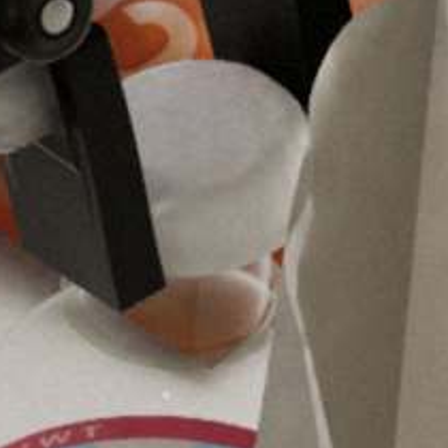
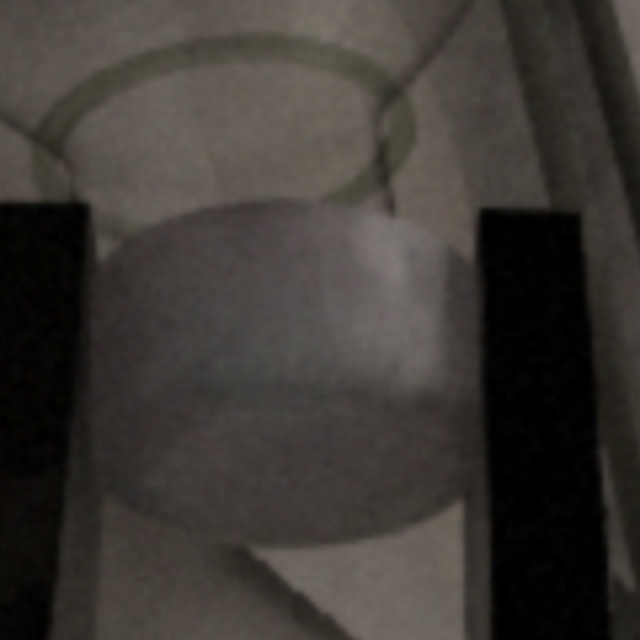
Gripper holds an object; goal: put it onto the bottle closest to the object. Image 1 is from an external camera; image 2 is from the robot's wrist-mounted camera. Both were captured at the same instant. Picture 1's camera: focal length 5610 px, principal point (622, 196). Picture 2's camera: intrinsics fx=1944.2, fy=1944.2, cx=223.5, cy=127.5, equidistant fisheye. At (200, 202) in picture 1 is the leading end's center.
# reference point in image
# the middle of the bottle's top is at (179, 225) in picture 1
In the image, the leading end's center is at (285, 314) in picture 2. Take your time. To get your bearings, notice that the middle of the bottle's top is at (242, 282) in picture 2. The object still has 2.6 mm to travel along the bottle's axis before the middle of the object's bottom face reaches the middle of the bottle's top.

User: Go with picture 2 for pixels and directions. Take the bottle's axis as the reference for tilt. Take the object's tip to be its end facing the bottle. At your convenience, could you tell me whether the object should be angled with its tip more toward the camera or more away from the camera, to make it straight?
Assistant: Toward

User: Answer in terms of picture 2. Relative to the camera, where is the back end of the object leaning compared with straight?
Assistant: Toward the camera

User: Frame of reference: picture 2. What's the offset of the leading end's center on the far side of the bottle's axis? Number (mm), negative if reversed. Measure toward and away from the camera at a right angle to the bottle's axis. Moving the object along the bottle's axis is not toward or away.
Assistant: 0.7

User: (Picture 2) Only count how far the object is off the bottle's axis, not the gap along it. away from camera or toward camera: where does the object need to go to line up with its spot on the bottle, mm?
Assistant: toward camera, 0.7 mm

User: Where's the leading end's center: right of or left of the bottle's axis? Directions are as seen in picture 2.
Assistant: right

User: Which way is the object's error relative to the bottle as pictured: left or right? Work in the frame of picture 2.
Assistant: Right

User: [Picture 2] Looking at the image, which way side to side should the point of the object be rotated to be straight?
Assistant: Left

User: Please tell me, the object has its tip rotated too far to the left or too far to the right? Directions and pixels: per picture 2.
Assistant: Too far to the right.
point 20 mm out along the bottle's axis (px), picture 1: (186, 91)
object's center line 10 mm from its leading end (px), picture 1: (190, 137)
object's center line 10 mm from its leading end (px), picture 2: (284, 443)
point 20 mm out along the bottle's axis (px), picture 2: (280, 554)
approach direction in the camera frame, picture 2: [-0.12, -0.84, 0.53]
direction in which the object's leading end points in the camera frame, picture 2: [0.03, -0.80, 0.61]
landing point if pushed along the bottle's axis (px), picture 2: (280, 281)
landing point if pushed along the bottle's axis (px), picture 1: (199, 219)

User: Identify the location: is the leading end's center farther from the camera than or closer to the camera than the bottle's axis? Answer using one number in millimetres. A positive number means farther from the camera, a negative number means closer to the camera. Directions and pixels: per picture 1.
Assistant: 1.3

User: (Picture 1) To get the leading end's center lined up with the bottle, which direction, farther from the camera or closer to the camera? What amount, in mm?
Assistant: closer, 1.3 mm
